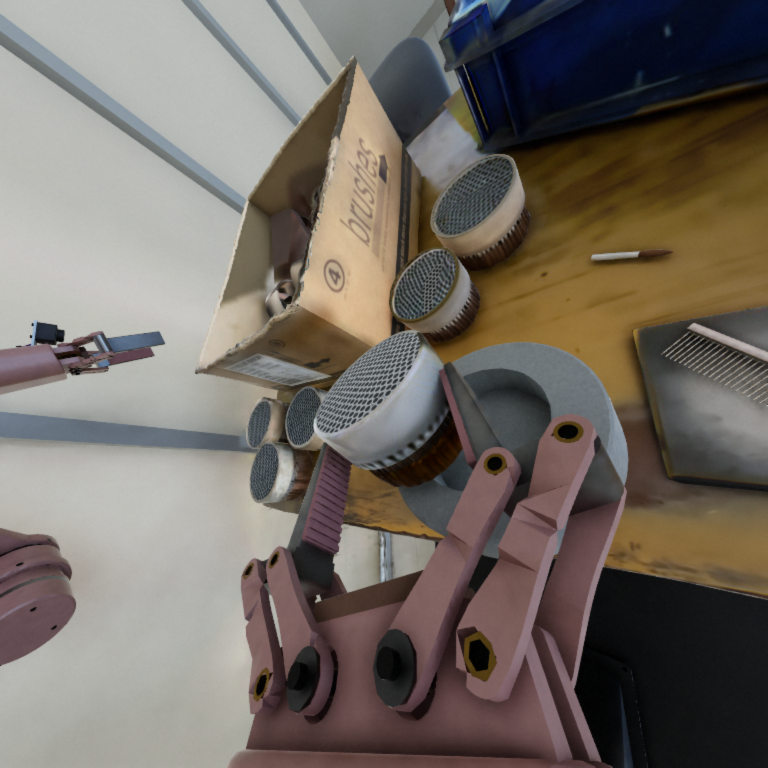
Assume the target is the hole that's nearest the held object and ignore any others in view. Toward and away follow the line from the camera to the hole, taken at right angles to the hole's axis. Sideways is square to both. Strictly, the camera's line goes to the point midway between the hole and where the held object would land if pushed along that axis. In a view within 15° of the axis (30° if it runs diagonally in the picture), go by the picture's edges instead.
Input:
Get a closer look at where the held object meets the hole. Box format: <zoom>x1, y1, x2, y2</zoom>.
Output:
<zoom>330, 250, 680, 600</zoom>
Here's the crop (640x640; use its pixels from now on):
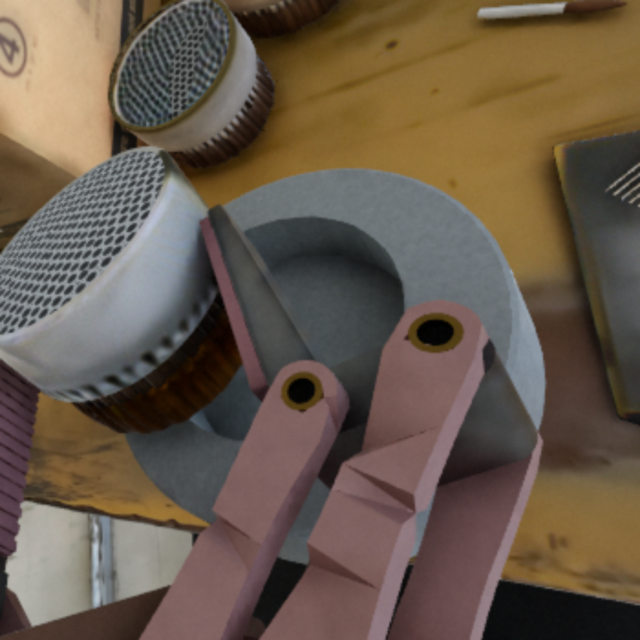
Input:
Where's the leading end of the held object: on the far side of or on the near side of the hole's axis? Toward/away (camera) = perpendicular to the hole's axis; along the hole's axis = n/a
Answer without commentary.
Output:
Far side
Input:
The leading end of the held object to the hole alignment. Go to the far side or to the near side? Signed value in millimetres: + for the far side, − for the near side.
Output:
-21.2
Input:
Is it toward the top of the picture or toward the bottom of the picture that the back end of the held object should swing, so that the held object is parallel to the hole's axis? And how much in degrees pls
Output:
Down, 4.9 degrees
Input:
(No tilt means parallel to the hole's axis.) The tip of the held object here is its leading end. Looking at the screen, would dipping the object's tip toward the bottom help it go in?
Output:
No
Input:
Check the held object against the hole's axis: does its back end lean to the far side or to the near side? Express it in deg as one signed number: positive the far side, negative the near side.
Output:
5.0
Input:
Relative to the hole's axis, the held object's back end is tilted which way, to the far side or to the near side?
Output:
Far side
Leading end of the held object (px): (164, 338)
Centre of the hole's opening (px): (261, 315)
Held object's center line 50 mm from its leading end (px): (76, 248)
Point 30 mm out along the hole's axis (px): (212, 264)
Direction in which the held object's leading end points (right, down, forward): [0.63, 0.67, 0.40]
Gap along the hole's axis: 4.8 mm
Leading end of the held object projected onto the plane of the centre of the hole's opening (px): (172, 345)
